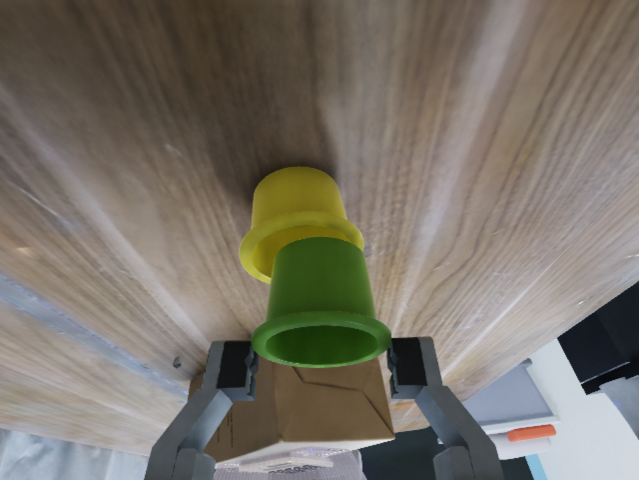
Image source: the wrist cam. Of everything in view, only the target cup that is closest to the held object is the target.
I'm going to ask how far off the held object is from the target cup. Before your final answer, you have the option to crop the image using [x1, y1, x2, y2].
[200, 230, 430, 460]
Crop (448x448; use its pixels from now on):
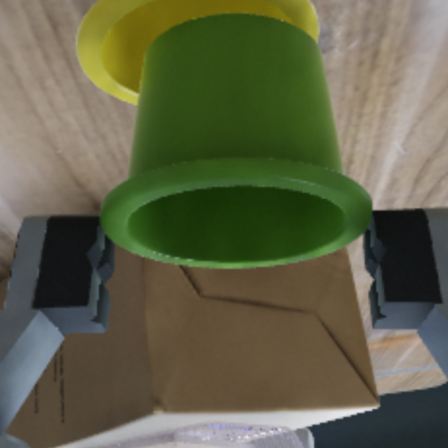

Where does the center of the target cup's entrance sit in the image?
[200, 53]

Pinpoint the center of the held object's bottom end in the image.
[233, 65]

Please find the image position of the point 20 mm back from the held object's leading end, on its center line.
[235, 149]

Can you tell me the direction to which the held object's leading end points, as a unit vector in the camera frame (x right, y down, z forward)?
[-0.02, -0.81, 0.59]

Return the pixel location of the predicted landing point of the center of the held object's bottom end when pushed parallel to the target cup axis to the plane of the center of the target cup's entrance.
[230, 43]

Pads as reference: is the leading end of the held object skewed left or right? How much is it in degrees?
0.9° left

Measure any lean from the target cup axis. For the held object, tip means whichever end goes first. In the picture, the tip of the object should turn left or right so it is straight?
left
